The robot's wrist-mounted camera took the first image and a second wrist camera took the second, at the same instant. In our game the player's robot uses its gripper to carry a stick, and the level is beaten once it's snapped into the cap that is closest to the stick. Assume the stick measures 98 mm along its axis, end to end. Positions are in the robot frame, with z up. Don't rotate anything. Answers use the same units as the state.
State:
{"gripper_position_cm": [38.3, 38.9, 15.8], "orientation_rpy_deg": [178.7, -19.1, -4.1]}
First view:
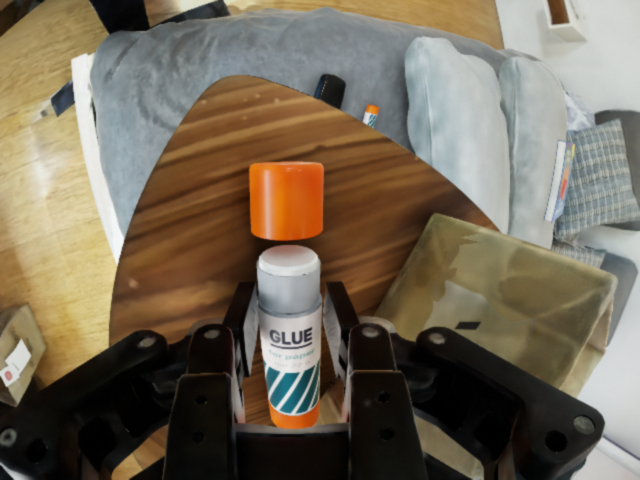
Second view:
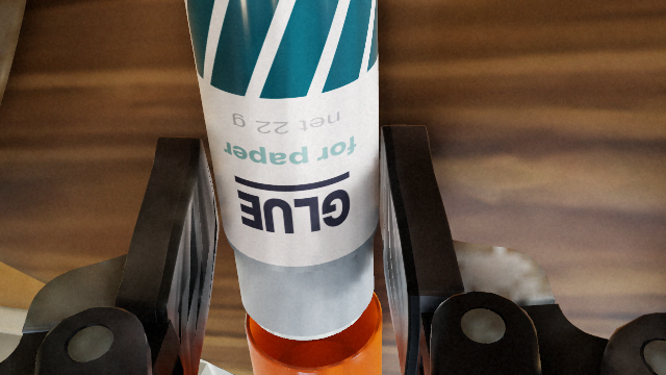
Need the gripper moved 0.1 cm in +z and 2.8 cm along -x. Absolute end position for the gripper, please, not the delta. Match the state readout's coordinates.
[35.5, 38.9, 15.9]
